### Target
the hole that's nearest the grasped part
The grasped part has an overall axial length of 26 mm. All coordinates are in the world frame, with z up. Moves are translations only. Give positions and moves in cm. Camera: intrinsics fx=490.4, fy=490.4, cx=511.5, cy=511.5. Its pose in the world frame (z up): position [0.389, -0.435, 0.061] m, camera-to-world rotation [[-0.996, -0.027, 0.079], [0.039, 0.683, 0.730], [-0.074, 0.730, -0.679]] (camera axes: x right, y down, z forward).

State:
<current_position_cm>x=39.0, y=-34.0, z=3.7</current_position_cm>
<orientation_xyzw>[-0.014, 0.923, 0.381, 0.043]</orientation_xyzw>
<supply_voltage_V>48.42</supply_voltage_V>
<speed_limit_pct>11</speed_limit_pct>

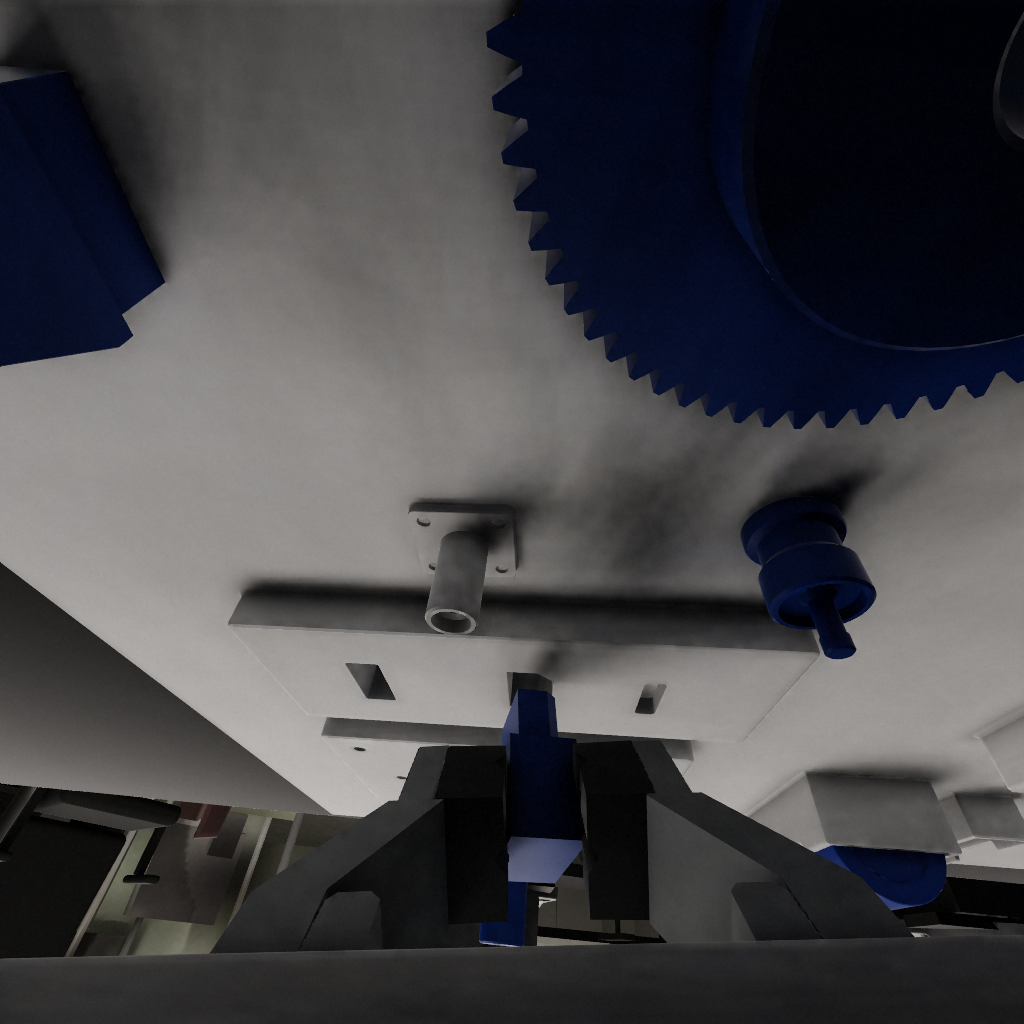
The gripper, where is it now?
x=39.0, y=-34.0, z=3.7
